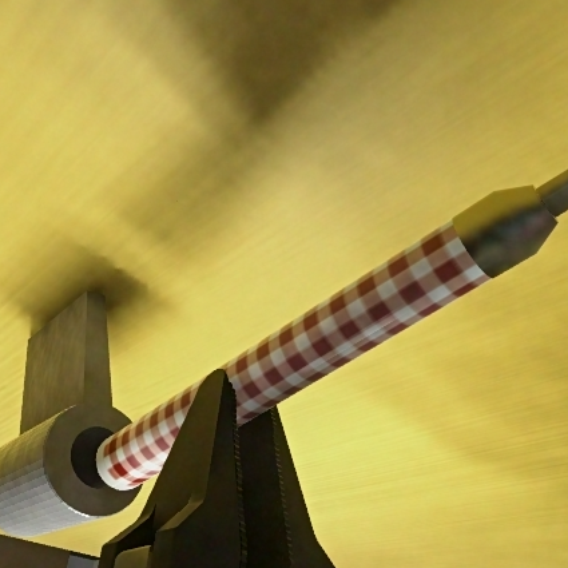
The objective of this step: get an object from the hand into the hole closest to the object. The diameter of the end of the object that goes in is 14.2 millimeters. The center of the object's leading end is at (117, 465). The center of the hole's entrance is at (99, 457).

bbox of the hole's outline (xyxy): [70, 426, 126, 488]
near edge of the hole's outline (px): (72, 467)
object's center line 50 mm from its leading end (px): (248, 384)
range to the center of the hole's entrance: 15.0 cm
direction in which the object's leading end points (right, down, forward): [-0.66, 0.46, 0.59]
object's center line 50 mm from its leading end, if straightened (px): (257, 411)
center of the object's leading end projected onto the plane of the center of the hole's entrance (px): (92, 474)
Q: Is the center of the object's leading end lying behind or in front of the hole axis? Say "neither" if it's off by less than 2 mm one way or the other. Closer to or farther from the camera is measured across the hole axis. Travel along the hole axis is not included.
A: in front
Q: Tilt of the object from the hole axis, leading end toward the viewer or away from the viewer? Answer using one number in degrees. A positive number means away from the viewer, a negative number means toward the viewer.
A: -1
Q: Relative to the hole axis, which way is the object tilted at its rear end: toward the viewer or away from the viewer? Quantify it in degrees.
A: away, 1°
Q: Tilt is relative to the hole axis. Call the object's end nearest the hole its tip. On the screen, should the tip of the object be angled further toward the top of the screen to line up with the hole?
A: Yes
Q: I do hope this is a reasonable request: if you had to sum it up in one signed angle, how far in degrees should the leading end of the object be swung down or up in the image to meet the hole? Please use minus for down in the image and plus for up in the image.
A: +7°
